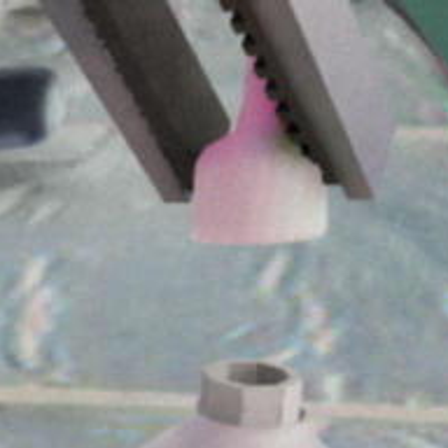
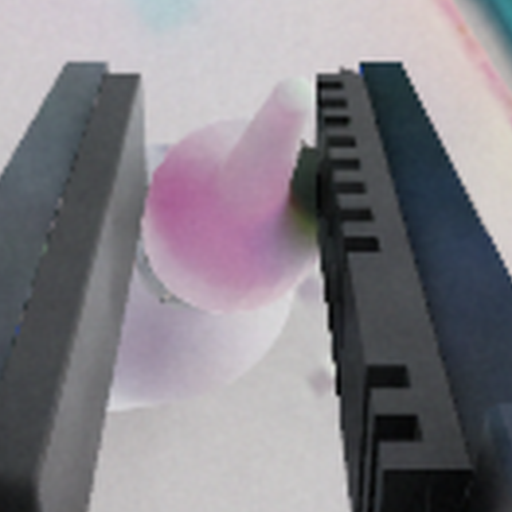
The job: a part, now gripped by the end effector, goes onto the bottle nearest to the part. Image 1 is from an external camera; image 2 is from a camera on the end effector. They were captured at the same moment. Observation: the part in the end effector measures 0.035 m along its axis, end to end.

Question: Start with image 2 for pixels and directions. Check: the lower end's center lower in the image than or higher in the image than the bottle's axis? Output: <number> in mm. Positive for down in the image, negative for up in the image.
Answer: 2.3
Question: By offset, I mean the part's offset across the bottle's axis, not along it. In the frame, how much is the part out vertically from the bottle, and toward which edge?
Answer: 2.3 mm, toward the bottom edge
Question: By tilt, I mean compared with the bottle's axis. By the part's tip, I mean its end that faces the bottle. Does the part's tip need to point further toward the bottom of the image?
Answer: No
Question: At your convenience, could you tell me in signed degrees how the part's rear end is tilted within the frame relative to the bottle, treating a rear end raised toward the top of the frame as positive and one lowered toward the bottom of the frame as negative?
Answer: +3°
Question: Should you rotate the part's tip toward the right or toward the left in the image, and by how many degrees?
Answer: Toward the left, 4°
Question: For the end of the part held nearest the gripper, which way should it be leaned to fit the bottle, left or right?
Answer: right
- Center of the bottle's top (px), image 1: (251, 373)
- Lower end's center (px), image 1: (256, 239)
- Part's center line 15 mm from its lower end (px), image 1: (261, 120)
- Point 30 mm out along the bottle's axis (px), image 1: (271, 143)
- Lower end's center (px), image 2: (227, 231)
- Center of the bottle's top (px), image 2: (197, 244)
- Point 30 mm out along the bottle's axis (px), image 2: (252, 176)
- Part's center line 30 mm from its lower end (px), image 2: (276, 117)
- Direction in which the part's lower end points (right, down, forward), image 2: [-0.14, 0.22, 0.96]
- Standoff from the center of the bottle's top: 18.1 mm
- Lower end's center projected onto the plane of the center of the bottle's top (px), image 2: (198, 264)
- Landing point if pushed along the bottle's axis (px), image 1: (244, 378)
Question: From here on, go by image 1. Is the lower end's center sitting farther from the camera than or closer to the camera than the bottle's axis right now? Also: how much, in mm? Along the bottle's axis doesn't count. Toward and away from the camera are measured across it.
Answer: Closer, 2.1 mm
